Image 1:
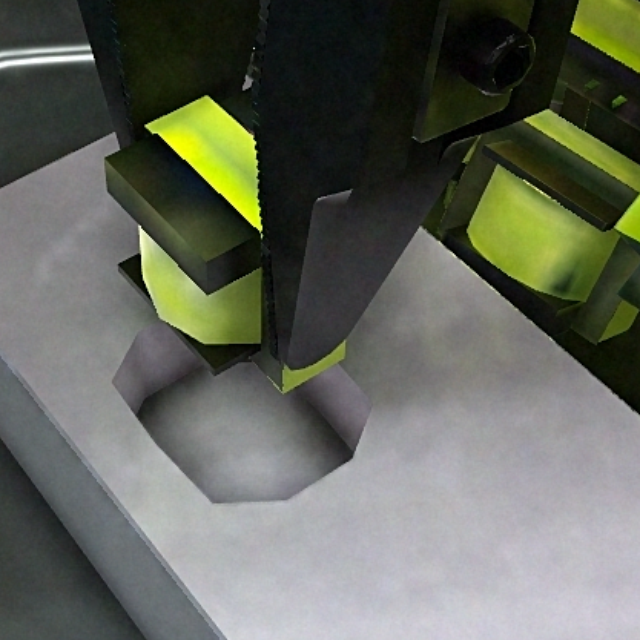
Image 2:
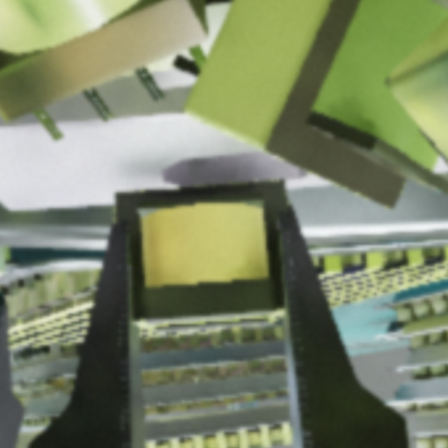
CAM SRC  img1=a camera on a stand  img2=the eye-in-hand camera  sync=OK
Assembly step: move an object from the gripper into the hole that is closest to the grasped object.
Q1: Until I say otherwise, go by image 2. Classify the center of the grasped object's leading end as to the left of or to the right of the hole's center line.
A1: left
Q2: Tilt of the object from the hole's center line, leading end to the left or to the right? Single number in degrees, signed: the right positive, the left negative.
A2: 0.6
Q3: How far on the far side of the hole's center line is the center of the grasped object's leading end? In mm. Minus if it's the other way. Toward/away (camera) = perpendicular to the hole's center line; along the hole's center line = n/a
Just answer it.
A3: -5
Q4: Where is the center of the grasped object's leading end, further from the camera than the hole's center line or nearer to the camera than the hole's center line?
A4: nearer
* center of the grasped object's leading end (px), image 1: (240, 300)
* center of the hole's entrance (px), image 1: (240, 392)
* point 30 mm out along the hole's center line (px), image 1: (235, 180)
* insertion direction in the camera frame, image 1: [0.06, 0.71, 0.70]
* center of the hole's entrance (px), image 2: (246, 169)
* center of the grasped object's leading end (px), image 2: (200, 191)
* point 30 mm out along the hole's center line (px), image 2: (266, 368)
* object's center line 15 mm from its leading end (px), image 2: (208, 294)
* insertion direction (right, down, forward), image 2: [-0.10, -0.92, 0.38]
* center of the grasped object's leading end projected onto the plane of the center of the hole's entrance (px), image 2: (198, 165)
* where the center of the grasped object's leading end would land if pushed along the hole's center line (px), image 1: (240, 324)
